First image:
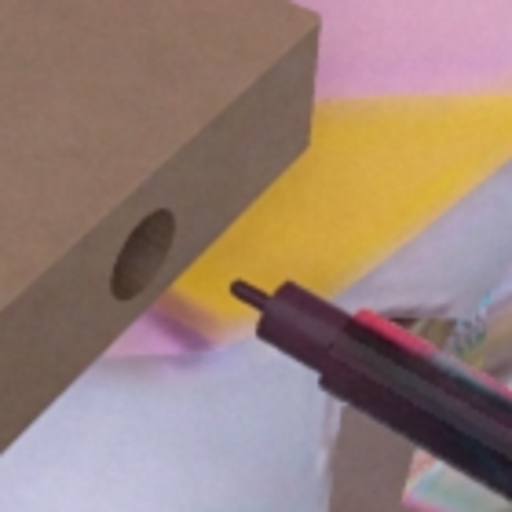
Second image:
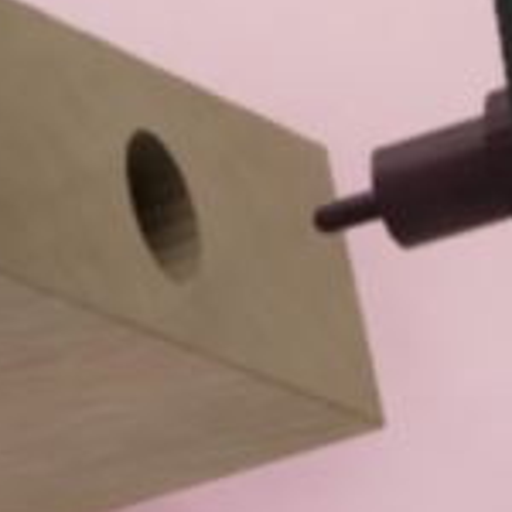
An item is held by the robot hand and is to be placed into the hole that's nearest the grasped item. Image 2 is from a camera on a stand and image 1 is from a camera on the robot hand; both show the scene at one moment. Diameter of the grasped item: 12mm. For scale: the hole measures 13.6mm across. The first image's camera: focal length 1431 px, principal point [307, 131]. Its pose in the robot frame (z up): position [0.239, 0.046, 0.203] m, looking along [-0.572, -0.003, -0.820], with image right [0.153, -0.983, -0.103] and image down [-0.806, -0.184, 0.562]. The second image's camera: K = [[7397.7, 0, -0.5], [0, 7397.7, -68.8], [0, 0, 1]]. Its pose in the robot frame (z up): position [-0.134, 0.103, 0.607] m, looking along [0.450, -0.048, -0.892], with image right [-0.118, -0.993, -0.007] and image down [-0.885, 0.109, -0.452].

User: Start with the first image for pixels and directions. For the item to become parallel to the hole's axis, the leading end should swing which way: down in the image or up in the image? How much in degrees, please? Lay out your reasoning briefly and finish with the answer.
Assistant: Leading end at [231, 284]
30 mm back along its center line: [425, 395]
If it were straight, that would be at [426, 393]
The difference has a component of 2.3 px down in the image
At about 8.06 px/mm, that's 2.3 / 8.06 = 0.3 mm
Its tail end leans asin(0.3 / 30) = 1° that way, so its leading end points up in the image
Answer: Down, 1°
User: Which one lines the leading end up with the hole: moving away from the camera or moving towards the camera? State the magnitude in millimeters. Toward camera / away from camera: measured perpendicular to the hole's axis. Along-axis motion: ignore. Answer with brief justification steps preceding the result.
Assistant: The first image: leading end at [231, 284], hole at [143, 255]
The second image: leading end at [313, 223], hole at [164, 209]
Let g be the gap along the axis, d the offset away from the first image's camera, and s the offset downward in the first image
s ≈ -2.3 mm
In the first image it looks 12.0 mm out along the axis: 0.91 g + 0.42 d = 12.0
In the second image it looks 4.8 mm across the axis (down is positive): 0.95 d + 0.31 s = 4.8
Solving: g = 10.5 mm, d = 5.8 mm
Answer: Towards, 5.8 mm
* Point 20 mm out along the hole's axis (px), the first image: [268, 326]
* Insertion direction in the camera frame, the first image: [-0.83, -0.42, 0.37]
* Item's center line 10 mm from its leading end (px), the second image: [425, 188]
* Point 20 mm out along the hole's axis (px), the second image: [386, 137]
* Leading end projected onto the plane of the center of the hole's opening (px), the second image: [198, 259]
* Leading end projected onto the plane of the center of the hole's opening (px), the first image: [168, 248]
